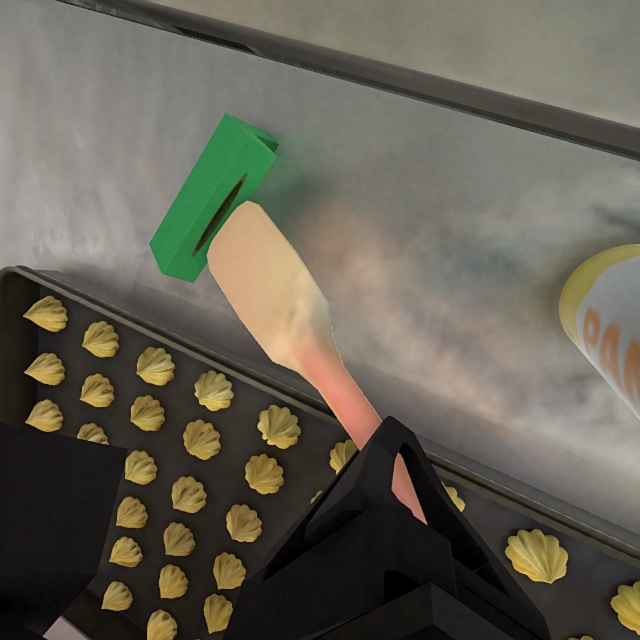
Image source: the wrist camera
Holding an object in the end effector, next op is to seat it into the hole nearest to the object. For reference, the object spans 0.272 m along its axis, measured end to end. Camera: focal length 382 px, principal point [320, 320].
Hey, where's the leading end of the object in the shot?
[224, 225]

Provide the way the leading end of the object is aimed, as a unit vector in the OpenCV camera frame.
[-0.54, -0.74, 0.40]

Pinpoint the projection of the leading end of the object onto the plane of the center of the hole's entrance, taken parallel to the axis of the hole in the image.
[221, 221]

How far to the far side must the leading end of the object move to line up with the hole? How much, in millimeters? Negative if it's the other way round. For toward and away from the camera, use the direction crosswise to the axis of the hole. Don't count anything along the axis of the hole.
-4

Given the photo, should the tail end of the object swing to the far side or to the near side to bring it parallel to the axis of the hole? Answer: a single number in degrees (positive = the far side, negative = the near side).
-11

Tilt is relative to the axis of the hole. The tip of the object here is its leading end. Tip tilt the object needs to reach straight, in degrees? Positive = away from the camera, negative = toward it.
+11°

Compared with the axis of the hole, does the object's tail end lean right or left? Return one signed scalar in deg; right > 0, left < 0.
1

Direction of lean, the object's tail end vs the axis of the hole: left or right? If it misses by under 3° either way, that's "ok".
ok

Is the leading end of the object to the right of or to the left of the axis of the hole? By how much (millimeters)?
0 mm
